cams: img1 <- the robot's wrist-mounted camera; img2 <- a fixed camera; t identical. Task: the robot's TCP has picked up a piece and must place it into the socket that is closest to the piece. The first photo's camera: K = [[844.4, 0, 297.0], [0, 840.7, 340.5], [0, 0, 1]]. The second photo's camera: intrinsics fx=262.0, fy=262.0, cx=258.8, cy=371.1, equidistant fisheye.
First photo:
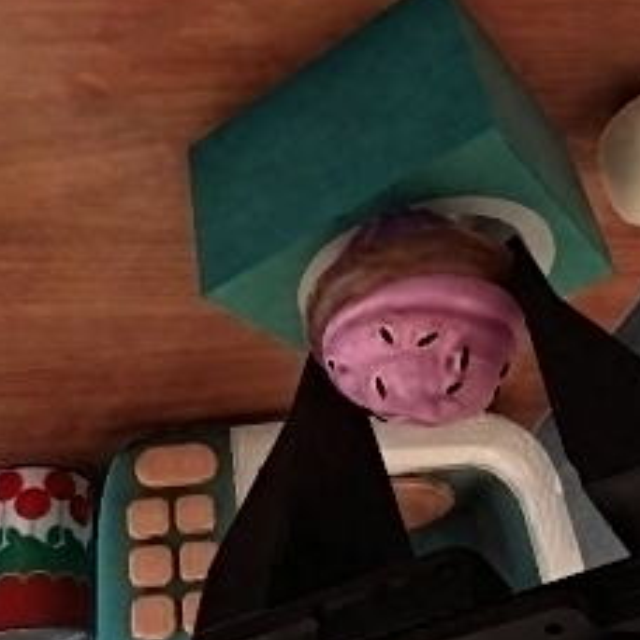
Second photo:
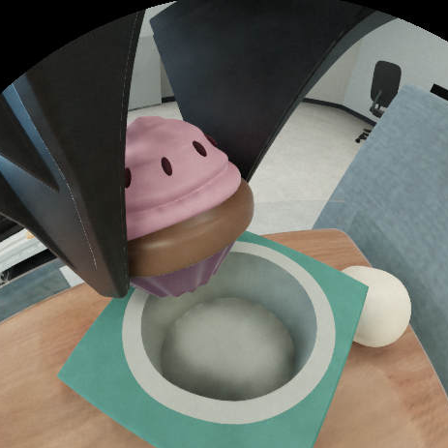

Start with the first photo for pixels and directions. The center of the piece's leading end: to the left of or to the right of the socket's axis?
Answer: left

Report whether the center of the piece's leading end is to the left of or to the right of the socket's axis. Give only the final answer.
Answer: left

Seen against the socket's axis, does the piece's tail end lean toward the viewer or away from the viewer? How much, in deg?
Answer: toward, 9°

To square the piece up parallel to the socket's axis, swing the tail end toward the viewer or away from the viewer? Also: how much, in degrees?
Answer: away, 9°

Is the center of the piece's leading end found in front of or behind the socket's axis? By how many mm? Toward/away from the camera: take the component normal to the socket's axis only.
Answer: in front, 23.3 mm

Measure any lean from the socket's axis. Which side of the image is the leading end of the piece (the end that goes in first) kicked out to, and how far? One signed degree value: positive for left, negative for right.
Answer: -2°

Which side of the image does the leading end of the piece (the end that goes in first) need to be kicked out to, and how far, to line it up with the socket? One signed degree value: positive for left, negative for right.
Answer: 2°
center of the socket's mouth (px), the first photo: (425, 281)
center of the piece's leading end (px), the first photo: (402, 245)
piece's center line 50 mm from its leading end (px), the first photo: (435, 410)
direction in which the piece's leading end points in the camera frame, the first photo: [-0.07, -0.78, 0.63]
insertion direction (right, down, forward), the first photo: [-0.13, -0.85, 0.51]
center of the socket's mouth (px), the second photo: (229, 313)
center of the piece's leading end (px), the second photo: (179, 271)
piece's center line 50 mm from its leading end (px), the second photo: (141, 127)
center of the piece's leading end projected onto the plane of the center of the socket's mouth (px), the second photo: (180, 276)
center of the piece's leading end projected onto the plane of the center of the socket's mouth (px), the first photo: (400, 236)

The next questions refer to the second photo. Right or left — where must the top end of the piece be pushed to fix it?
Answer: It must be pushed to the right.
